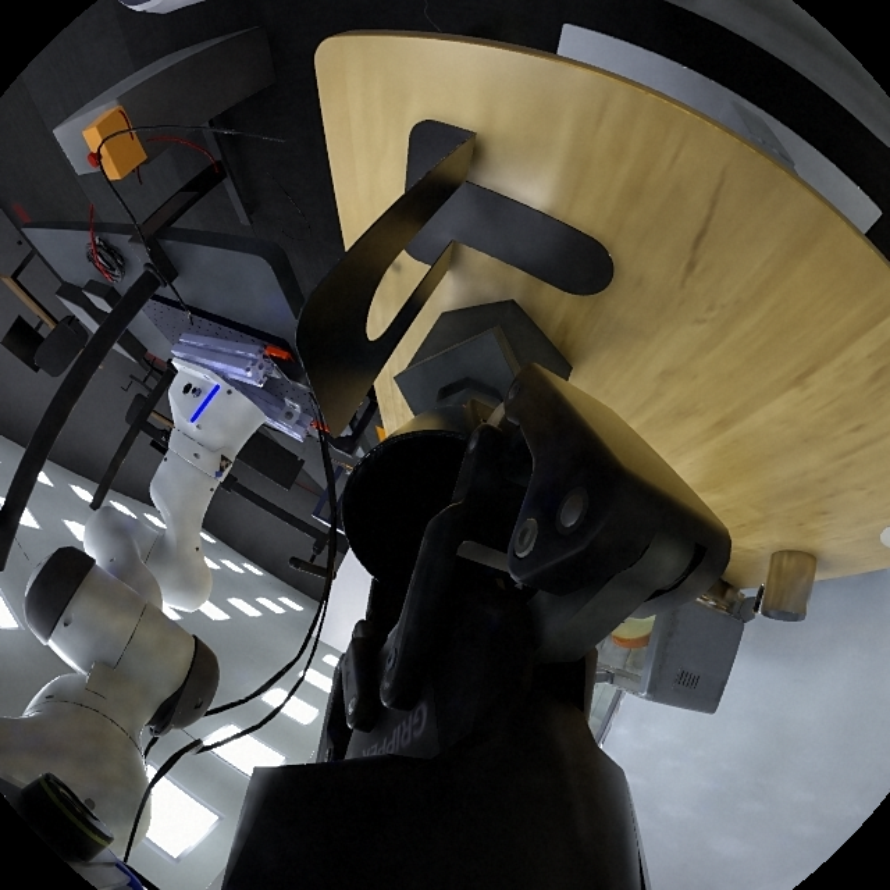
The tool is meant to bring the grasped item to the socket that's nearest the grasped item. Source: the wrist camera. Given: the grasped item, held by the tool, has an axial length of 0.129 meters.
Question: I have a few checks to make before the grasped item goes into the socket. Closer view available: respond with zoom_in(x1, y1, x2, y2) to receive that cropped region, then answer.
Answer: zoom_in(260, 230, 560, 530)
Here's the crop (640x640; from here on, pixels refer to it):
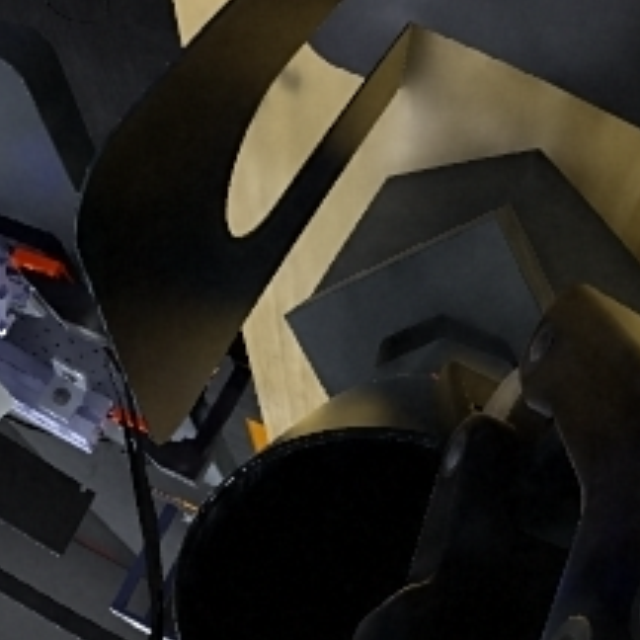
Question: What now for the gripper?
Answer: Swing the grasped item's tail end 10 degrees left and 9 degrees down in the image, pivoting on its leading end. Move the grasped item 4 mm left and 1 mm up in the image. Then push it straight in.
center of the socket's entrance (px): [448, 399]
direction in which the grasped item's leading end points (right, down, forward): [0.15, -0.33, 0.93]
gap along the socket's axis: 16 mm
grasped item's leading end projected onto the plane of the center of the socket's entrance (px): [461, 404]
